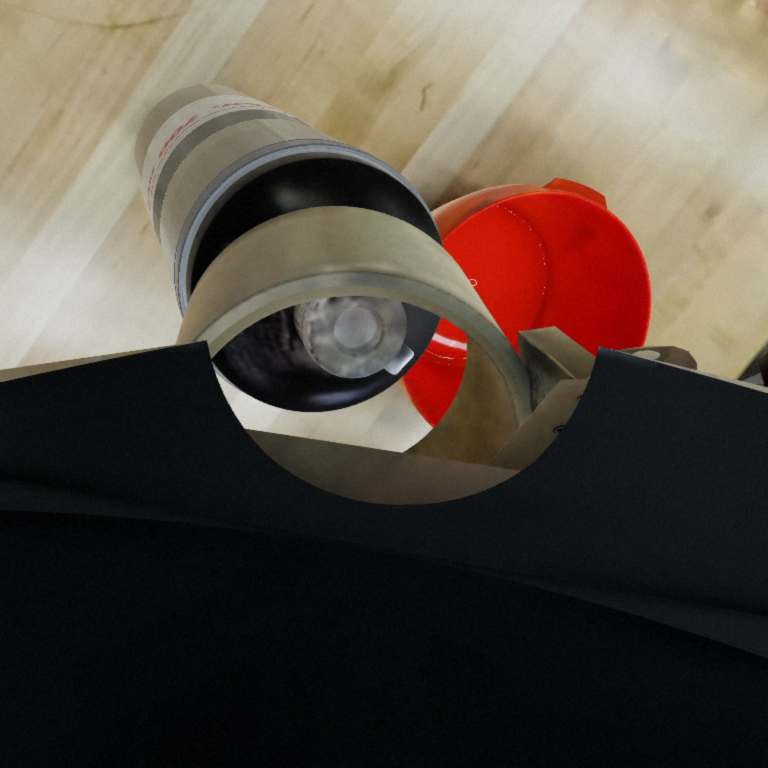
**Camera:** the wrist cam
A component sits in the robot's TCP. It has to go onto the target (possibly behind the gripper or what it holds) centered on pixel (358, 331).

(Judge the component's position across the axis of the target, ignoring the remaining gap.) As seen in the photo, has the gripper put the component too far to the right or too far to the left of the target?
It has put it too far to the left.

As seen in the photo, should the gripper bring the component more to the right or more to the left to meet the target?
It should bring it more to the right.

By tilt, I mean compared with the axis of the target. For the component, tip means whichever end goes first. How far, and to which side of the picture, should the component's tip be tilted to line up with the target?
11° to the left

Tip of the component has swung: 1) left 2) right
2

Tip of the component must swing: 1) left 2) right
1

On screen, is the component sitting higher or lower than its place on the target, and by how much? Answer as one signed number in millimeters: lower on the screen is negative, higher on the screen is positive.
-0.8 mm
